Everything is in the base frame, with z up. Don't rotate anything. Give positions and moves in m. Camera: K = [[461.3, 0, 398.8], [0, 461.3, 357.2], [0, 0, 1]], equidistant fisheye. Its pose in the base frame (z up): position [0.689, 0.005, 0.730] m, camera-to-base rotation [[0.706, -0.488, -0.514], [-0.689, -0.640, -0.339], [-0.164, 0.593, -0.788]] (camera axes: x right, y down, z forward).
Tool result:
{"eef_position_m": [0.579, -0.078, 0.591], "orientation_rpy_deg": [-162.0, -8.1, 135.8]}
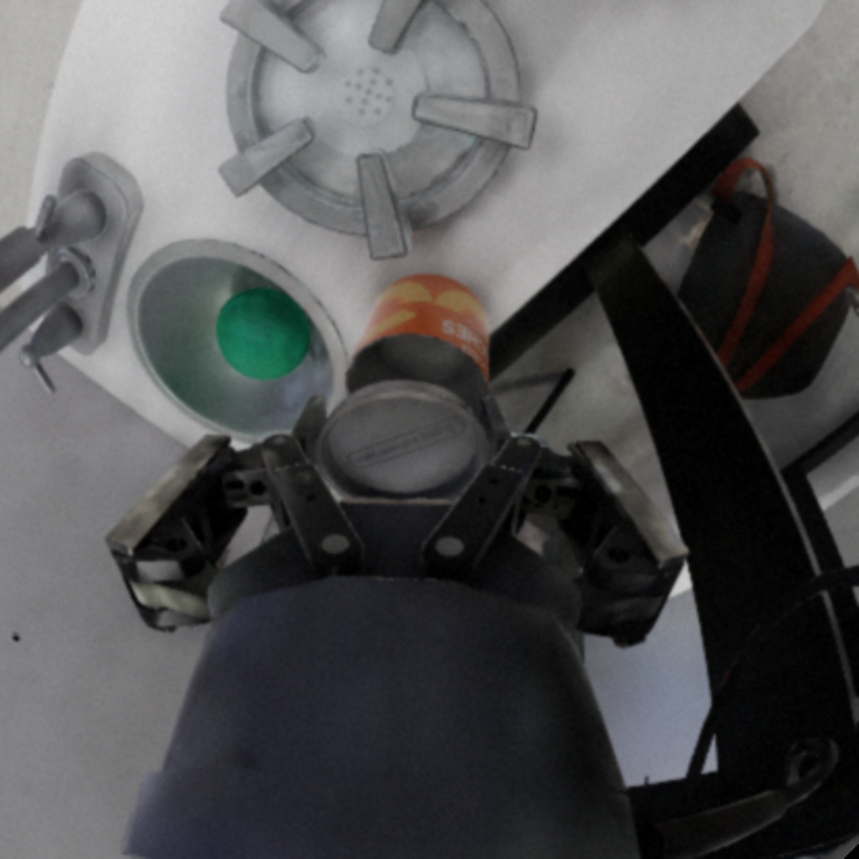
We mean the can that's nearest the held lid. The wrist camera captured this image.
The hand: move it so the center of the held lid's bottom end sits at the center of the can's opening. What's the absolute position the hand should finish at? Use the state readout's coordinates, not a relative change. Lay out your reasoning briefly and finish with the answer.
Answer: Now at [0.579, -0.078, 0.591]
Move by [-0.002, -0.003, -0.034]
x: 0.579 - 0.002 = 0.577
y: -0.078 - 0.003 = -0.081
z: 0.591 - 0.034 = 0.557
=> [0.577, -0.081, 0.557]
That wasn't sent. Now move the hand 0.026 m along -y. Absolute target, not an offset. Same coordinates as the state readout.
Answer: [0.579, -0.104, 0.591]
